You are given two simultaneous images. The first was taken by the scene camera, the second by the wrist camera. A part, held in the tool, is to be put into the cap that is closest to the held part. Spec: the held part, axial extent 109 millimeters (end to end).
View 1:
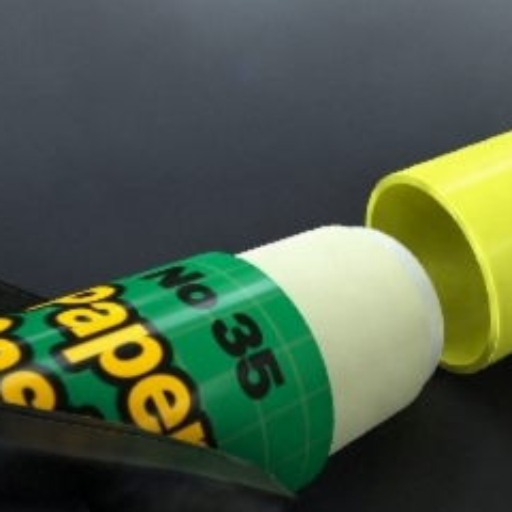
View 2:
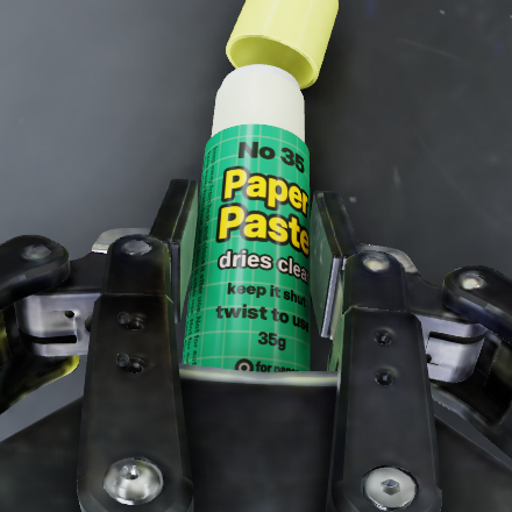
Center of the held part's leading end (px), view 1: (373, 311)
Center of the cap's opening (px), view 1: (425, 276)
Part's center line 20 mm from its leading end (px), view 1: (269, 360)
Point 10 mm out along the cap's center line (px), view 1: (367, 302)
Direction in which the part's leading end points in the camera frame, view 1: [0.64, -0.27, 0.72]
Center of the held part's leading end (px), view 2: (260, 90)
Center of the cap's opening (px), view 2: (271, 64)
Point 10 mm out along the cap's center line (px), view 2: (261, 90)
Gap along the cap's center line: 8.6 mm
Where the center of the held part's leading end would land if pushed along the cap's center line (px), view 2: (268, 67)
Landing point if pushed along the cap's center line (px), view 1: (422, 289)
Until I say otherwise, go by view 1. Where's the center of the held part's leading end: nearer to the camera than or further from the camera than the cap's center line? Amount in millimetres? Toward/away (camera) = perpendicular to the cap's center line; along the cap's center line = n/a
2.3 mm further
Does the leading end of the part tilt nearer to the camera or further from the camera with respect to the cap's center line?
Further
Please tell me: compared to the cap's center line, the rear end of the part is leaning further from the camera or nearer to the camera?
Nearer
